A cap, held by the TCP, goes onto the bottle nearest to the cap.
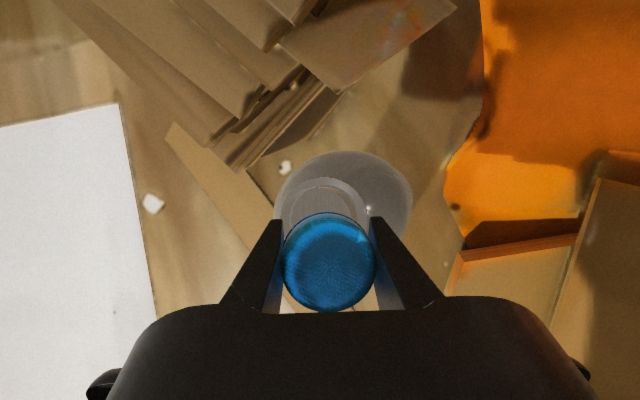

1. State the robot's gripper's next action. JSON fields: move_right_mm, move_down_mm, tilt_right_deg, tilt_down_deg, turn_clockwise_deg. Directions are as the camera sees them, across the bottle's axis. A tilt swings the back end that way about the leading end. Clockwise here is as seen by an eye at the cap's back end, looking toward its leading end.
{"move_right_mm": -4.7, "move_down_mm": -11.1, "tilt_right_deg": -12, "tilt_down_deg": 1, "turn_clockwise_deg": 0}
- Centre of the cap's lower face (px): (327, 256)
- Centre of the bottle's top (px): (316, 223)
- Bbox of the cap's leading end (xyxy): [281, 211, 371, 300]
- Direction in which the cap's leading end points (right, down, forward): [-0.04, -0.07, 1.00]
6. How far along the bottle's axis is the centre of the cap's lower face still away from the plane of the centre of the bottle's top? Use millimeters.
Unclear from nearly end-on: probably 0 to 9 mm. A side view would settle it.
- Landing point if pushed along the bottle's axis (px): (328, 253)
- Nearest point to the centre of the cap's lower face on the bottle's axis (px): (313, 224)
